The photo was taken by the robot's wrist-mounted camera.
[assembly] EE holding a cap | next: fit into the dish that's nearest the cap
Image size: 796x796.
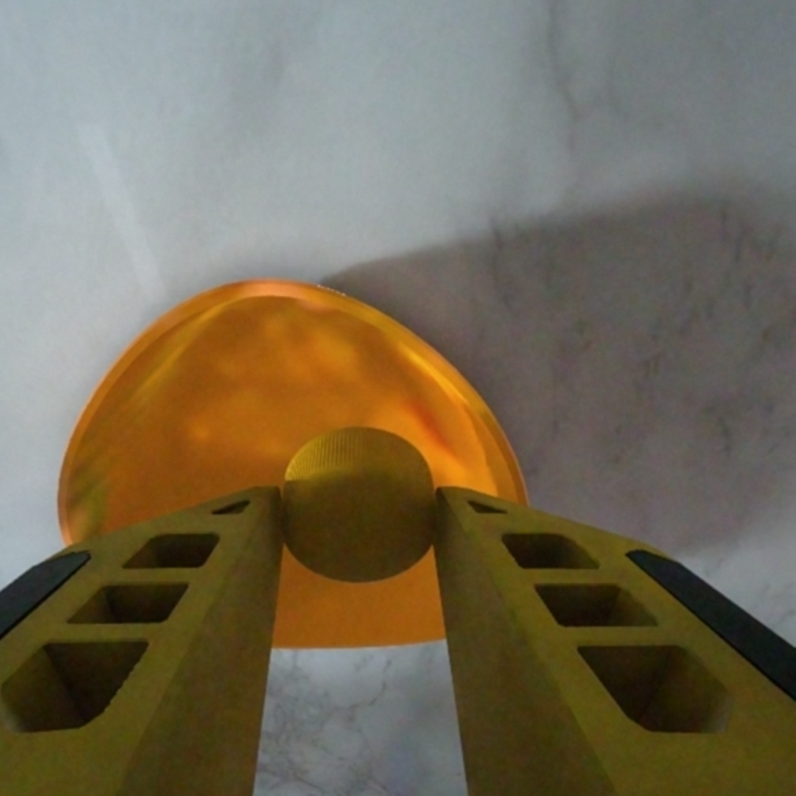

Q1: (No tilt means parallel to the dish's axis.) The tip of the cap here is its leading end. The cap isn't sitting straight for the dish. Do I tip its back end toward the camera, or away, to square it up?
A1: Away
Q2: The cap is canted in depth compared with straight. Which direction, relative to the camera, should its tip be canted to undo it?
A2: Toward the camera
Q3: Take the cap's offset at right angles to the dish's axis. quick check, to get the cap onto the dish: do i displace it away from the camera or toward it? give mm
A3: away from the camera, 16 mm
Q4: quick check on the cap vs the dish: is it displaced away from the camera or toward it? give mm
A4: toward the camera, 16 mm
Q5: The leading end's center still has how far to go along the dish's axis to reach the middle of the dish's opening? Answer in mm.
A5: 2 mm
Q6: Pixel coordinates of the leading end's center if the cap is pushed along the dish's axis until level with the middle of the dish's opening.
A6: (358, 480)
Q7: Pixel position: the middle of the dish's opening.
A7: (304, 530)
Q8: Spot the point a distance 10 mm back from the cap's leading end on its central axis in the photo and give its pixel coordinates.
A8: (359, 523)
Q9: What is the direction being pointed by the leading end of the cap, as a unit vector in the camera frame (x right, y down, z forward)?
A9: [-0.01, -0.46, 0.89]
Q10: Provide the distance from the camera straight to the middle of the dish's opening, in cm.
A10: 11.1 cm
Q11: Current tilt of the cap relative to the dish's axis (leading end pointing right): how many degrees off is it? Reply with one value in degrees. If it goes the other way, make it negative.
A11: 0
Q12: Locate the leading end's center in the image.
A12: (358, 488)
